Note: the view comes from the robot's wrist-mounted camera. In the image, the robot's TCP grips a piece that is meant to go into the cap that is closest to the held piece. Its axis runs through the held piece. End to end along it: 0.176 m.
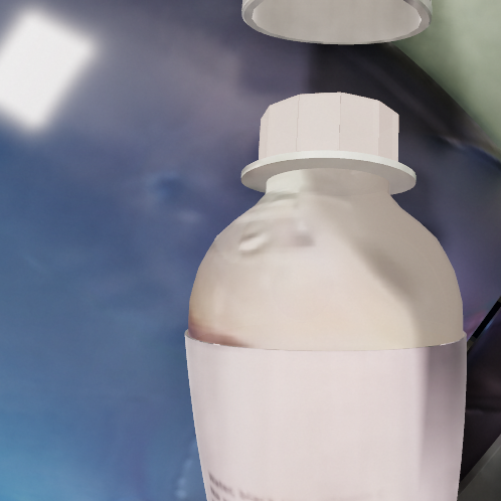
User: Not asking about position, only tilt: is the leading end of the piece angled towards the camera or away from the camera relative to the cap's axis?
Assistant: Away
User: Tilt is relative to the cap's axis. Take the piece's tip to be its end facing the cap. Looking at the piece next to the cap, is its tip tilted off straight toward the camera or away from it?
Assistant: Its tip is tilted off away from the camera.
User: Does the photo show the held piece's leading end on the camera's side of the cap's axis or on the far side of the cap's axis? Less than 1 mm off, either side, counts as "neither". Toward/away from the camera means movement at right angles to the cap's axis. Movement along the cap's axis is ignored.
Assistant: Far side
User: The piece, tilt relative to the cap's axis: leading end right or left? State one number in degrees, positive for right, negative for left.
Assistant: 0
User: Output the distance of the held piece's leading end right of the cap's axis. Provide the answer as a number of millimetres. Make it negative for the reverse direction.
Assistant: -0.3
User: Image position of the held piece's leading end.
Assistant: (330, 120)
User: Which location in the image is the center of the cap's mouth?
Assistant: (336, 18)
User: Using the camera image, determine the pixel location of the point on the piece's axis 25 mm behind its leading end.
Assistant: (327, 217)
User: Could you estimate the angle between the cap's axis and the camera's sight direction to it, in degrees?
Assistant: 67
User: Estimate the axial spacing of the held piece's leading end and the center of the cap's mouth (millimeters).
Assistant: 22.5
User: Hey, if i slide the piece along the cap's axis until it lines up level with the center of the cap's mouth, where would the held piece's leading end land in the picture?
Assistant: (334, 38)
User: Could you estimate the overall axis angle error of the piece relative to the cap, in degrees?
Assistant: 15
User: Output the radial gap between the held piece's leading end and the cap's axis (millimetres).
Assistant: 14.2
